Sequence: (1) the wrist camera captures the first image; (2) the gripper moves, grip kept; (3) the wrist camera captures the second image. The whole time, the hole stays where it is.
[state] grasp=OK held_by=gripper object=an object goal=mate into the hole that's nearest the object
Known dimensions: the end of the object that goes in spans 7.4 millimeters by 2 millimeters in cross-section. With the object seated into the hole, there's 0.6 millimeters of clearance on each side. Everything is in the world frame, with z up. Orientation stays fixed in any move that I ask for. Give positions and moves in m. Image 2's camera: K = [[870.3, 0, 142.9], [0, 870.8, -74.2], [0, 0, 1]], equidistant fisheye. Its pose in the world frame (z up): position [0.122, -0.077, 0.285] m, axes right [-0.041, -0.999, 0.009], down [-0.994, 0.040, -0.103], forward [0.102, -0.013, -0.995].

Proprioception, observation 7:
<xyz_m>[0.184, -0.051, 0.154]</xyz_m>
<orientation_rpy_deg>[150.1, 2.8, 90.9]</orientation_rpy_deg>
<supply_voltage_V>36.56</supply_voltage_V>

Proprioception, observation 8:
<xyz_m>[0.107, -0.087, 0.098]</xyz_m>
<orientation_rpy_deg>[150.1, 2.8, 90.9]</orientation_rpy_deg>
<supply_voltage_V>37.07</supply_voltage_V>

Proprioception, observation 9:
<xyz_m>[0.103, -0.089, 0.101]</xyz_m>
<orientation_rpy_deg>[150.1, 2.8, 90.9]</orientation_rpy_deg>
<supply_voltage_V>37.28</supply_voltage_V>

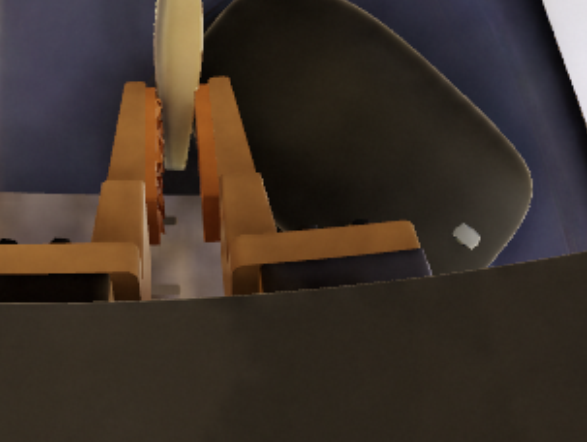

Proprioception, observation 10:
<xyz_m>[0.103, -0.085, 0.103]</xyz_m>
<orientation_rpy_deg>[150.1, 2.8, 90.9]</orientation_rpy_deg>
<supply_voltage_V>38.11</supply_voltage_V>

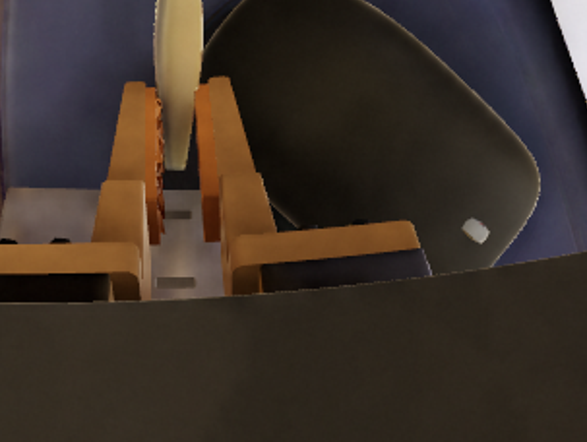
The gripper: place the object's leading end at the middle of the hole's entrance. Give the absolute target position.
[0.091, -0.084, 0.097]
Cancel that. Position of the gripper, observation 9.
[0.103, -0.089, 0.101]
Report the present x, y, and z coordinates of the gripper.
[0.103, -0.085, 0.103]
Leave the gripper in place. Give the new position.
[0.103, -0.085, 0.103]
